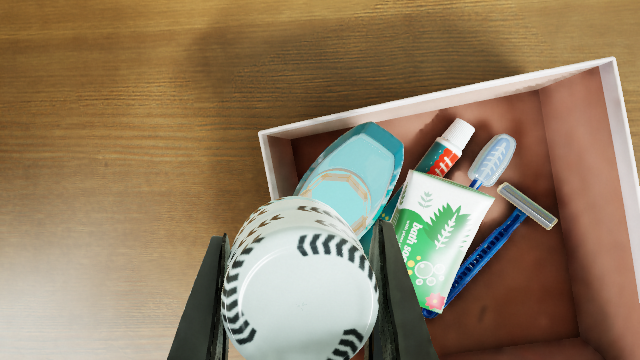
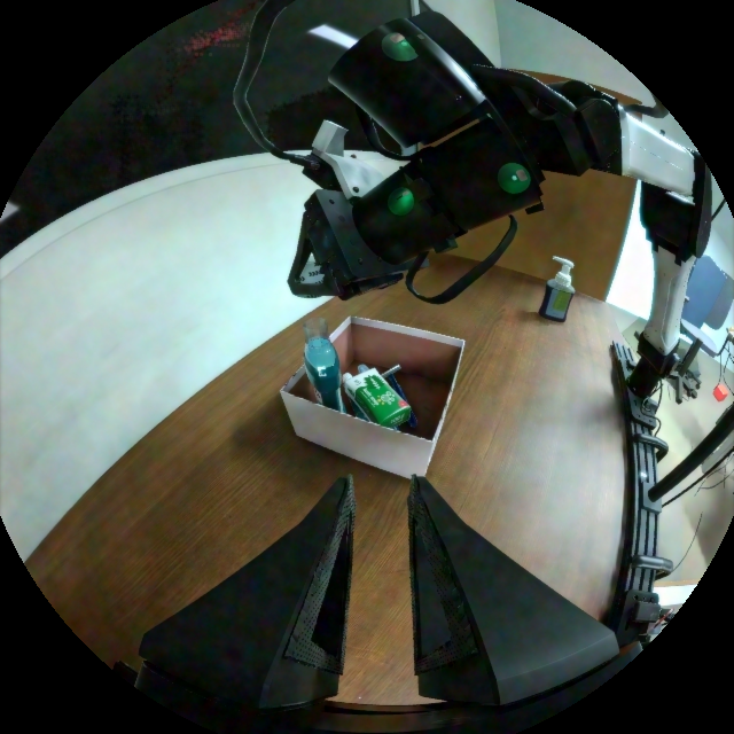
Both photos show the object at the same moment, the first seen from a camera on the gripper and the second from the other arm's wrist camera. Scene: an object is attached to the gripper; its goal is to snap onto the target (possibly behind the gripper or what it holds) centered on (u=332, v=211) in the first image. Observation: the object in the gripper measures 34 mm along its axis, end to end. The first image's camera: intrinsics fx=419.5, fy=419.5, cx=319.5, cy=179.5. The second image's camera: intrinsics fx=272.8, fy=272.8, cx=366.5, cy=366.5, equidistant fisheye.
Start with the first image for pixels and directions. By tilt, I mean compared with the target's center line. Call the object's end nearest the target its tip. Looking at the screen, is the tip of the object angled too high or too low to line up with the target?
Too high
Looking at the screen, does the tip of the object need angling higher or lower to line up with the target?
Lower
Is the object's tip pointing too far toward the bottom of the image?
No
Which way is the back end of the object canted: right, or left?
It's canted right.
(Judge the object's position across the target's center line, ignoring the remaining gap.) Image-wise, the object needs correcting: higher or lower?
Higher
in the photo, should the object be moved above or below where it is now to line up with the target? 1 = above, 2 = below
1
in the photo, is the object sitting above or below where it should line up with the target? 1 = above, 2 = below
2
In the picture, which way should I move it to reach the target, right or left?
right
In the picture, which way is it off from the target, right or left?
left
